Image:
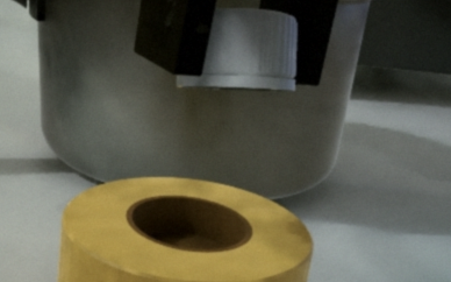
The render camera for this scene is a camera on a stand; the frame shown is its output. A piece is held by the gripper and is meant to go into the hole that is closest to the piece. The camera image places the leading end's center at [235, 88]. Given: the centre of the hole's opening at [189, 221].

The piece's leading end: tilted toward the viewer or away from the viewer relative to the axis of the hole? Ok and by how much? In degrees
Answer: toward, 13.9°

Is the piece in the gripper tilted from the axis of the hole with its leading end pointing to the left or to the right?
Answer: right

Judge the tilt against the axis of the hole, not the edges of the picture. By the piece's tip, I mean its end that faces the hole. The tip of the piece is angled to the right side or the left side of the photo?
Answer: It is angled to the right side.
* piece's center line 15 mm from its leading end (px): [237, 24]
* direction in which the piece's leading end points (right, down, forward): [-0.04, 1.00, 0.03]
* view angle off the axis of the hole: 66.5°
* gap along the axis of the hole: 35.2 mm
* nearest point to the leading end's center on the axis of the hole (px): [206, 83]
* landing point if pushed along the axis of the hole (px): [215, 227]
